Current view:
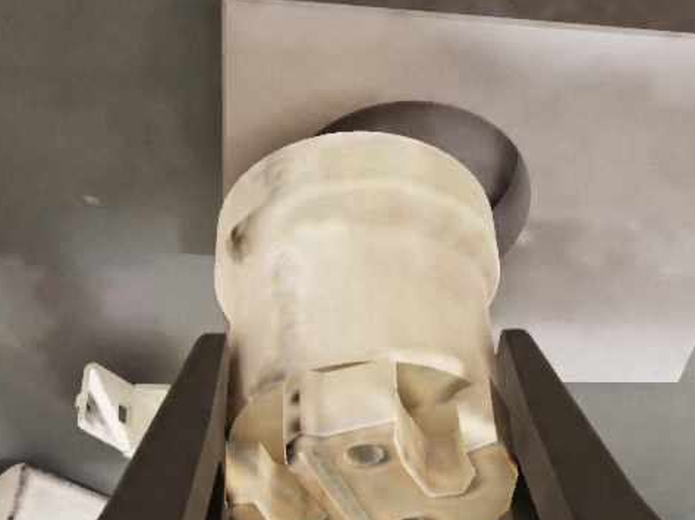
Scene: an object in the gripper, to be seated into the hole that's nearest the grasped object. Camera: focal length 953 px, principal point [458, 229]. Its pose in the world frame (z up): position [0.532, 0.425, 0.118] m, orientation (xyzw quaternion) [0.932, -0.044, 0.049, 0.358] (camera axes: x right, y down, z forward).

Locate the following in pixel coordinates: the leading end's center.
[357, 232]
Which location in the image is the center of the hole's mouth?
[406, 208]
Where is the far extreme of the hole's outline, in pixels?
[412, 298]
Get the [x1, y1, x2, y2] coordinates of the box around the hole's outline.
[277, 100, 530, 299]
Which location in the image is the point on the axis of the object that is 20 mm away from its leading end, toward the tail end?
[362, 338]
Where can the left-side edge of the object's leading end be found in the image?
[218, 244]
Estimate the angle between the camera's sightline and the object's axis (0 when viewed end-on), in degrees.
46
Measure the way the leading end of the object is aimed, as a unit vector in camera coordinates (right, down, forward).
[-0.11, -0.72, 0.69]
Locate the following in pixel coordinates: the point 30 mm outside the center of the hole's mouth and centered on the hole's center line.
[423, 347]
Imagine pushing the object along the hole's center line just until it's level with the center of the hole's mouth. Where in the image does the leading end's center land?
[354, 187]
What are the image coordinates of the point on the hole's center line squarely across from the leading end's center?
[411, 253]
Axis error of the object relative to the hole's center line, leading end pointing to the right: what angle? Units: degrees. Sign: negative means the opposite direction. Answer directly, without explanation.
1
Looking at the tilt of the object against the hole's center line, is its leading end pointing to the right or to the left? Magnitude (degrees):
1 degree right
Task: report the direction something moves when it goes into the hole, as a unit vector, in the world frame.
[0.00, 0.00, -1.00]
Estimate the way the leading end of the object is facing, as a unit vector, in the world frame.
[0.02, 0.07, -1.00]
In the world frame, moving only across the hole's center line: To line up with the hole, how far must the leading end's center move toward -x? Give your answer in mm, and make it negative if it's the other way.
-7.7
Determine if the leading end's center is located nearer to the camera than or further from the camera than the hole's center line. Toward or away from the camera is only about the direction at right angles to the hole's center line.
Nearer
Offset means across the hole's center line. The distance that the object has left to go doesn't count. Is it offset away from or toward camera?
Toward
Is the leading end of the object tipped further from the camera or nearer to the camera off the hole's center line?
Nearer
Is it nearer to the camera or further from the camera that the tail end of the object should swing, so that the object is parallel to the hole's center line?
Nearer
